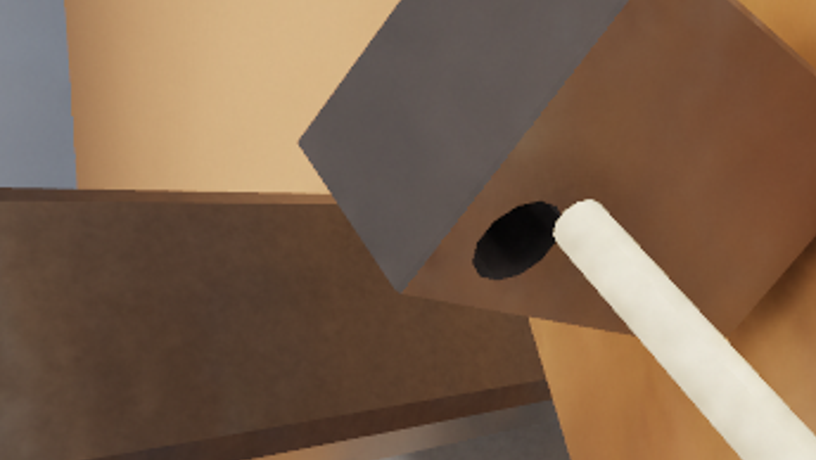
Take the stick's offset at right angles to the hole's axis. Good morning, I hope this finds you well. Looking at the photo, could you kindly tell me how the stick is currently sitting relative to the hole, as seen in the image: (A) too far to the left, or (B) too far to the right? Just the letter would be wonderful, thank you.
B
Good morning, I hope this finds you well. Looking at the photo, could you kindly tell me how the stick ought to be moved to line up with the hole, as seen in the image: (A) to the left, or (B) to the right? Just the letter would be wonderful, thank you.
A
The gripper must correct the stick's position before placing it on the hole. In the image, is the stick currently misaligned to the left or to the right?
To the right
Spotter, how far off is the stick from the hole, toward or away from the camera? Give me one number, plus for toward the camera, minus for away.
+4.9 mm
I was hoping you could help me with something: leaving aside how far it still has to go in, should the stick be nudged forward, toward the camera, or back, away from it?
back
